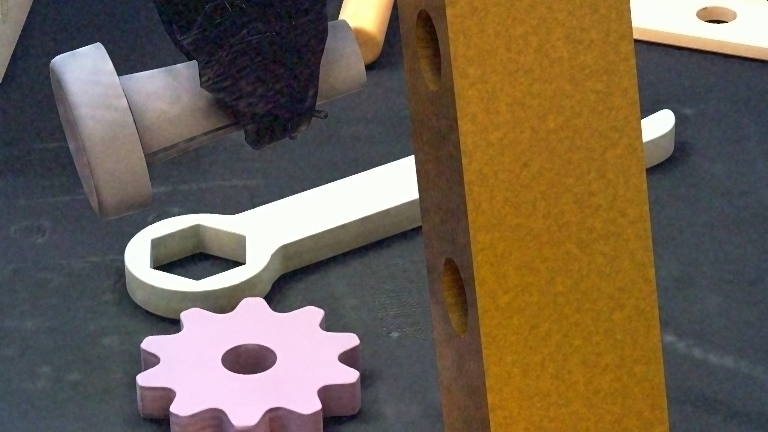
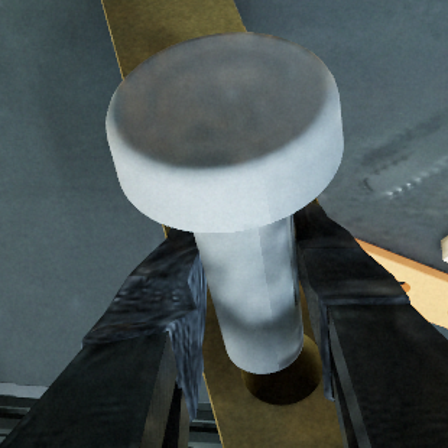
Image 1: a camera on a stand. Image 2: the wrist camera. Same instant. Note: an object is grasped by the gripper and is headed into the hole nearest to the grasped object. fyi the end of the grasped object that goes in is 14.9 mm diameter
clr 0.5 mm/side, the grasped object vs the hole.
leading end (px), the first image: x=354, y=53
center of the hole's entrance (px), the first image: x=428, y=49
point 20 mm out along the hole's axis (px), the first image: x=328, y=65
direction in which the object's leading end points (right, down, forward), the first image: [0.93, -0.30, 0.19]
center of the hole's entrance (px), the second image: x=281, y=365
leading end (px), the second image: x=264, y=341
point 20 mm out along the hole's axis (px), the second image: x=272, y=315
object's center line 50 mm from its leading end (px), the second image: x=225, y=127
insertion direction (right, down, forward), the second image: [0.11, 0.62, 0.78]
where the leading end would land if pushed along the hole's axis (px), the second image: x=272, y=379
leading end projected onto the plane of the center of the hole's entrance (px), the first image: x=431, y=41

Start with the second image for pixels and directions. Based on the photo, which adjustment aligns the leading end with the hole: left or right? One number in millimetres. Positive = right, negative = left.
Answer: +2.2

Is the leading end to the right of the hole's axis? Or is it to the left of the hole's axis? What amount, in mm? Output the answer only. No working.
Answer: left, 2.2 mm

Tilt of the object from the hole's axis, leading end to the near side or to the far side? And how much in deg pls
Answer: near side, 9°

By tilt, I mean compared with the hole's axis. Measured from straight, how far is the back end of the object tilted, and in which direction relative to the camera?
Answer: 9°, away from the camera

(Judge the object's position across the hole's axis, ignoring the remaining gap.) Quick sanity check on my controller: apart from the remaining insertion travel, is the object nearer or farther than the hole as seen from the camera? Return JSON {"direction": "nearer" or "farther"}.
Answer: {"direction": "nearer"}

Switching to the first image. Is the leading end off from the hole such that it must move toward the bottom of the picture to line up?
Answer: yes
